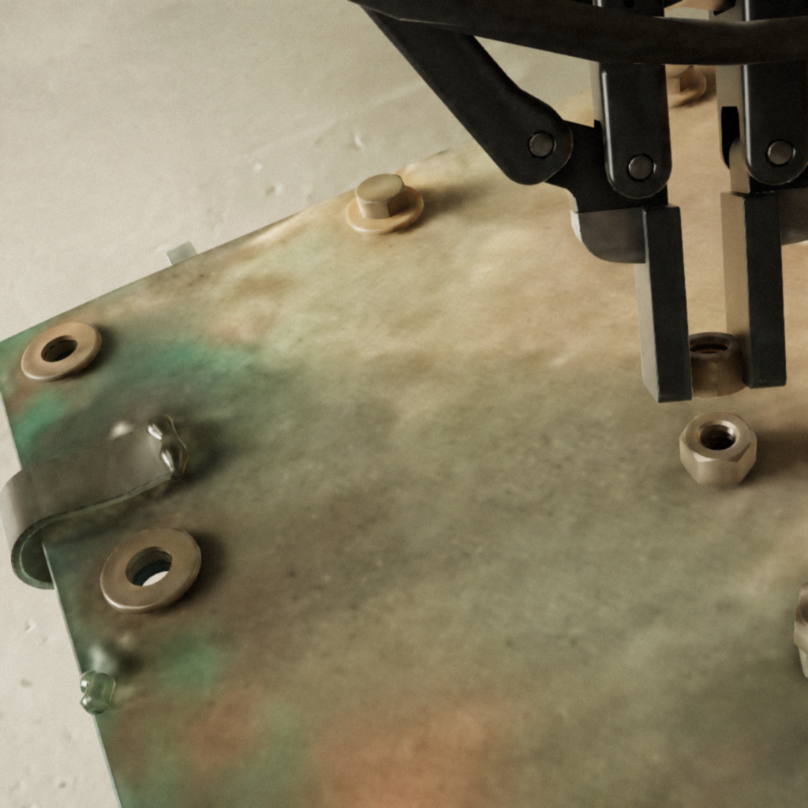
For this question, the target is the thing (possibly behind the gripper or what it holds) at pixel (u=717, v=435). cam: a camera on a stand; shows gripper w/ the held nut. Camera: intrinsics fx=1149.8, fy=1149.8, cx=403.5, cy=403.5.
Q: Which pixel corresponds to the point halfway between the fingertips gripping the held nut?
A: x=711, y=379
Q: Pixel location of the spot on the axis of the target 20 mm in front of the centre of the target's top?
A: x=717, y=369
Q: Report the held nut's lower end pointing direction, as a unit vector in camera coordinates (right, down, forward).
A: [0.13, 0.90, 0.41]
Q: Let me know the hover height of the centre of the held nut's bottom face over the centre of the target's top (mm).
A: 17.9 mm
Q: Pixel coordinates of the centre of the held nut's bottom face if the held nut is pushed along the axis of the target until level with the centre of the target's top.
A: x=710, y=441
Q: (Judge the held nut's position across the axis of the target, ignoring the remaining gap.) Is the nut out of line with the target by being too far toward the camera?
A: Yes
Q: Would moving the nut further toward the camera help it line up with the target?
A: No
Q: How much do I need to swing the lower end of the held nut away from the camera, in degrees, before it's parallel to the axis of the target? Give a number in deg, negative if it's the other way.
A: 21
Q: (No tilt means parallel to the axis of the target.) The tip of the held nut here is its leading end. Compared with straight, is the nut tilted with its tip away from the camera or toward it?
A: It's tilted with its tip toward the camera.
